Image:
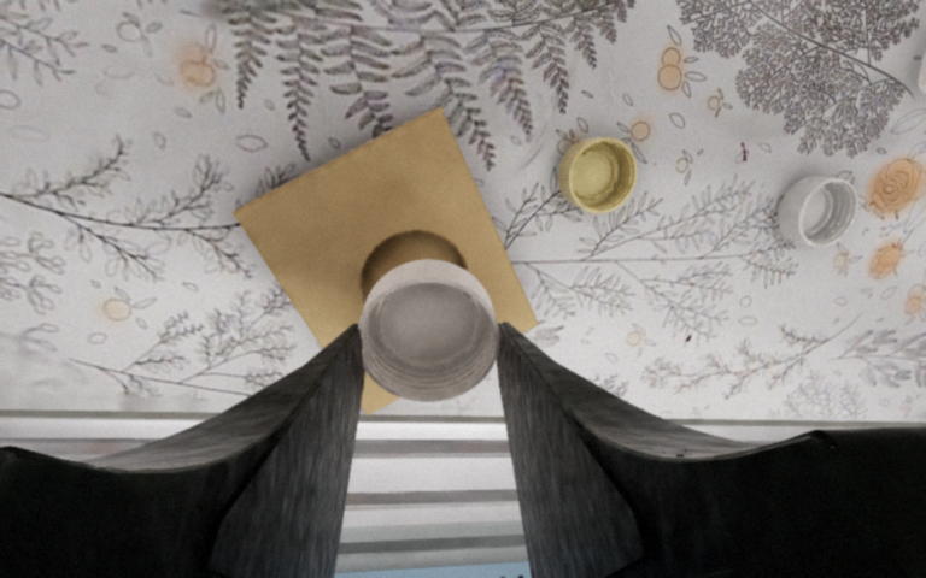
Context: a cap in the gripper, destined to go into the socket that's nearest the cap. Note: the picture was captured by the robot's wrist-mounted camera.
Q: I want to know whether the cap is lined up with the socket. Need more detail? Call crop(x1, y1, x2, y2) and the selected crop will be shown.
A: crop(290, 160, 530, 400)
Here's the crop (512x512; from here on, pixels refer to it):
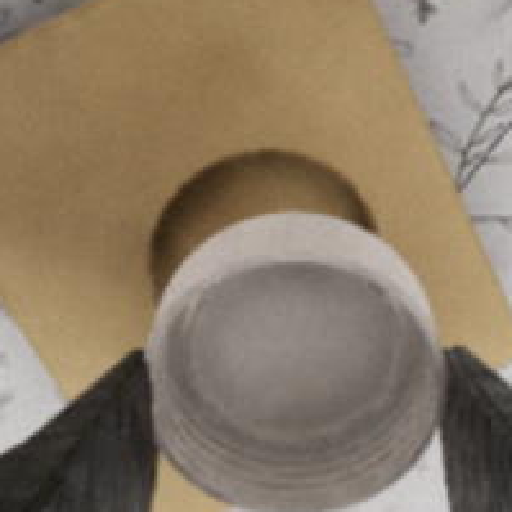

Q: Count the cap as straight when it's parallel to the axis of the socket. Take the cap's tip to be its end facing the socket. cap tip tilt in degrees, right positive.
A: 10

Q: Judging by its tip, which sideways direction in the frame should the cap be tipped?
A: Left

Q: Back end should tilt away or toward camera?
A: toward

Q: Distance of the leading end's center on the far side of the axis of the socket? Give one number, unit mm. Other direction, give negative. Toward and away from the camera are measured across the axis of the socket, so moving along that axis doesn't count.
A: 0.6

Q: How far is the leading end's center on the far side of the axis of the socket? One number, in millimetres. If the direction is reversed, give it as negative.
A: 0.6
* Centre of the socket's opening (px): (267, 266)
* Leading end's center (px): (294, 334)
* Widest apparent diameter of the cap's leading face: 270 px
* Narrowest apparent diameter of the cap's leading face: 238 px
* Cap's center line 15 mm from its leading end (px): (295, 387)
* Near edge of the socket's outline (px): (224, 158)
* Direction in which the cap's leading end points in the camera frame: [-0.07, -0.41, 0.91]
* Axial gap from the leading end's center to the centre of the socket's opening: 32.7 mm
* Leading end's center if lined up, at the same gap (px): (293, 331)
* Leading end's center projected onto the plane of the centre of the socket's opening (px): (268, 269)
